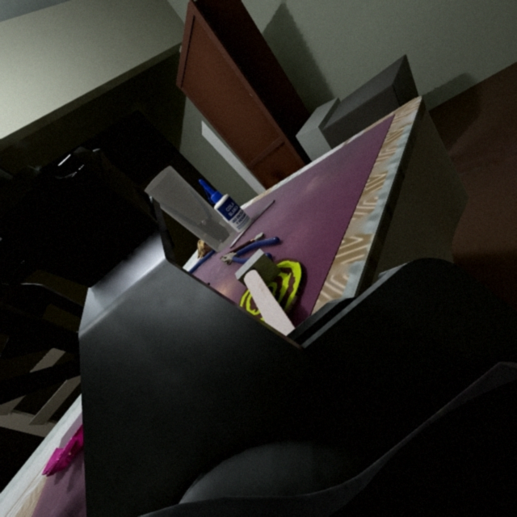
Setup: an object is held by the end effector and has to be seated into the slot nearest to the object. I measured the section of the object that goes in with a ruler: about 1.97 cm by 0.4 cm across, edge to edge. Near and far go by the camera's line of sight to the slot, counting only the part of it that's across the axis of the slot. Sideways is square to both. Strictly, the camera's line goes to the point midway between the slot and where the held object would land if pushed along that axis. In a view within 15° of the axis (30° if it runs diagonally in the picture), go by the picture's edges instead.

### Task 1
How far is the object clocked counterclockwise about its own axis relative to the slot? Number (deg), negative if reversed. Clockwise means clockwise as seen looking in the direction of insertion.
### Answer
-5
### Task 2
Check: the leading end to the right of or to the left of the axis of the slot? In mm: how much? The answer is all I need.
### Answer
0.2 mm left
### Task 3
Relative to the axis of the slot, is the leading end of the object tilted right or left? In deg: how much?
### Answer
0 degrees
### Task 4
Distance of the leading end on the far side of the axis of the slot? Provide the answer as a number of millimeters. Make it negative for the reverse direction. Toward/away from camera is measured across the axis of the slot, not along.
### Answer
-2.3
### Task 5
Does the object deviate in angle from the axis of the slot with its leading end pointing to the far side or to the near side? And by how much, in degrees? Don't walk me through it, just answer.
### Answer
7 degrees to the near side
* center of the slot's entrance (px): [249, 273]
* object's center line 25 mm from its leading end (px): [254, 283]
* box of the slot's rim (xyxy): [242, 266, 256, 280]
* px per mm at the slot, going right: 0.8
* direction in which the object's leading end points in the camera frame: [-0.32, -0.41, 0.86]
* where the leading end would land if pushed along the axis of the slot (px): [248, 272]
